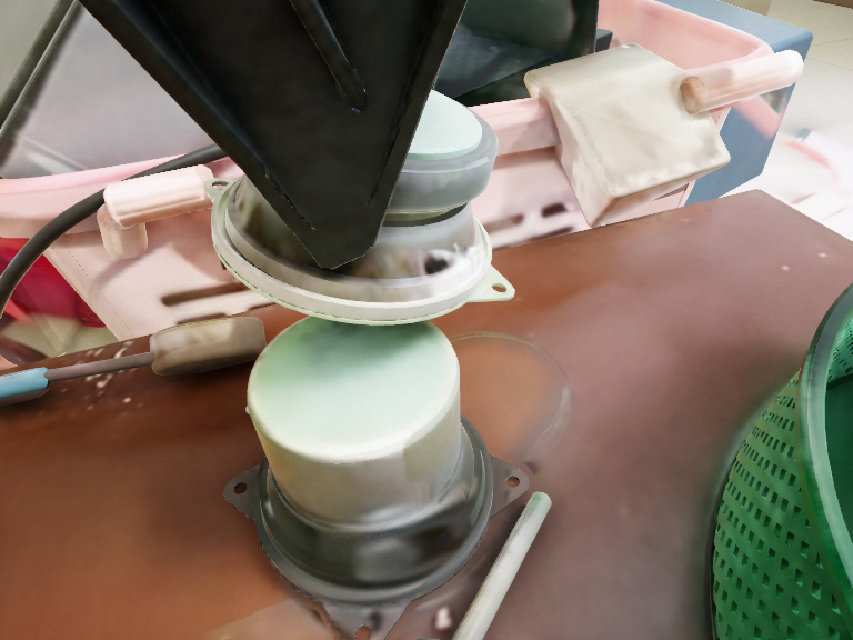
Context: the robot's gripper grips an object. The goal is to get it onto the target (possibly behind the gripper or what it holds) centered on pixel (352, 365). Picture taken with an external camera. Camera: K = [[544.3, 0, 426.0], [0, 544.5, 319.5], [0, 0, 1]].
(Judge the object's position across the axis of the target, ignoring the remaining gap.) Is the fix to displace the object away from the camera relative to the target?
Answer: No
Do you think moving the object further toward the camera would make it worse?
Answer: No
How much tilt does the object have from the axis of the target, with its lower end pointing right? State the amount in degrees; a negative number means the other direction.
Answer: -15
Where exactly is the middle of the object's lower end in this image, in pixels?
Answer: (356, 237)
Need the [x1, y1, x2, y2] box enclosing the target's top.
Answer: [246, 300, 457, 453]
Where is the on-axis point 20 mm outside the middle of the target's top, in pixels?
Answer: (341, 307)
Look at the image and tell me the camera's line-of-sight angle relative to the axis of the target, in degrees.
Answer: 46°
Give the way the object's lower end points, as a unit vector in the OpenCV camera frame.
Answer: [-0.20, 0.76, 0.61]
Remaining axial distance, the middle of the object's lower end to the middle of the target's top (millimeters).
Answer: 20.7 mm
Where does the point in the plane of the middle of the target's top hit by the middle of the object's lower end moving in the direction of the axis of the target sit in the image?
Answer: (365, 295)
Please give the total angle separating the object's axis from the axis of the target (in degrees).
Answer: 15°
